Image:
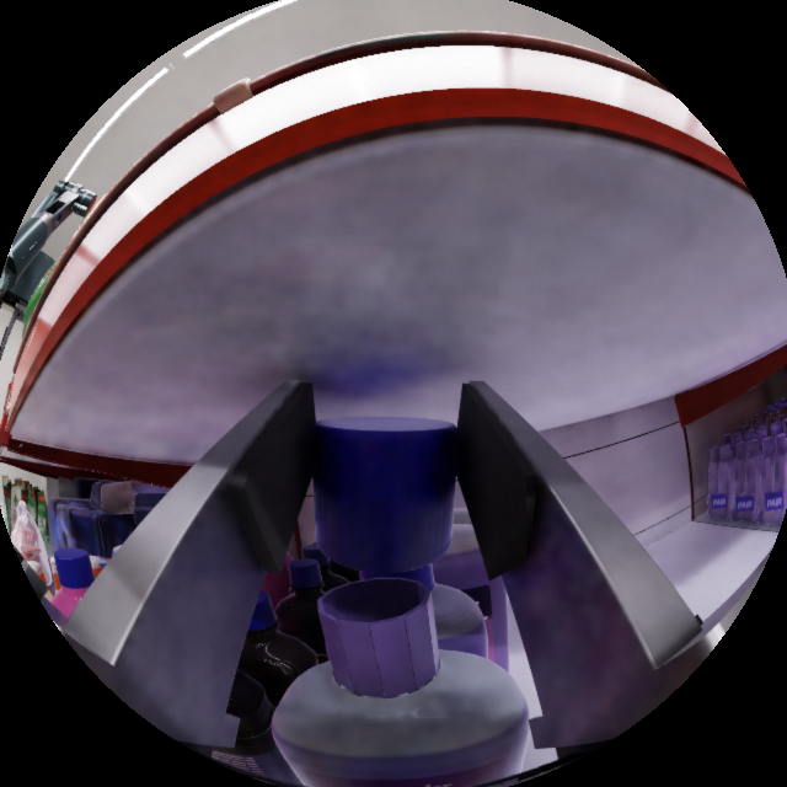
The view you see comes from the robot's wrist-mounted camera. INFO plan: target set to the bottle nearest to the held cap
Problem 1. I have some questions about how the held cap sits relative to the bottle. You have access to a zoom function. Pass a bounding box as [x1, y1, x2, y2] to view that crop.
[200, 320, 520, 640]
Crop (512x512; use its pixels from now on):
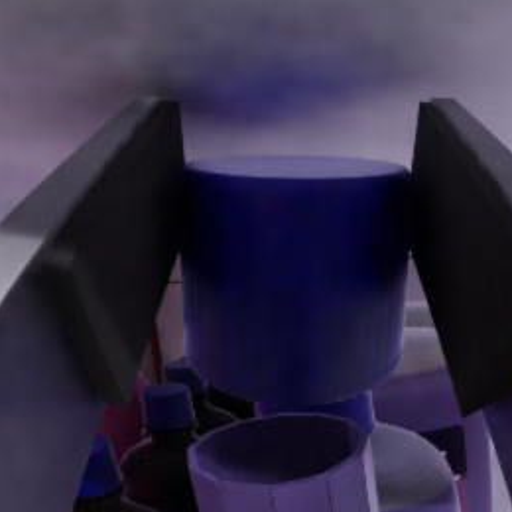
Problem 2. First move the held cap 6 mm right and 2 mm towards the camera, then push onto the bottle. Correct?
Not yet. That move goes the wrong way. Tilt the held cap's top 7° left and 16° away from the camera, pivoting on its bottom. Move the held cap 6 mm left and 2 mm towards the camera. Then slide it straight on.
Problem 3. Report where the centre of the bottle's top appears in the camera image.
(276, 445)
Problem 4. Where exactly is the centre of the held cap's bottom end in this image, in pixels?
(293, 344)
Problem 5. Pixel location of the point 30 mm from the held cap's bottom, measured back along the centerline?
(295, 181)
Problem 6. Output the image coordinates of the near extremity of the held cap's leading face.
(302, 406)
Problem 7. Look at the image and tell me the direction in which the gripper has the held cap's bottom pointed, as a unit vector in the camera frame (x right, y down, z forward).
[-0.02, 1.00, 0.00]
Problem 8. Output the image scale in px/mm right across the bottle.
5.5
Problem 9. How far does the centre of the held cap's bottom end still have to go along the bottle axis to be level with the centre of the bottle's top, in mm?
19 mm
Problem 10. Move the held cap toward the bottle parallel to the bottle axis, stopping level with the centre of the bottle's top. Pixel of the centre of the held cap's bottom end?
(307, 436)
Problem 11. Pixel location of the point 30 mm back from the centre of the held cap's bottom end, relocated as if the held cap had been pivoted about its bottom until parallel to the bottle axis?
(272, 183)
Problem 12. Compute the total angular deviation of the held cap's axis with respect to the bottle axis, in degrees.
18°
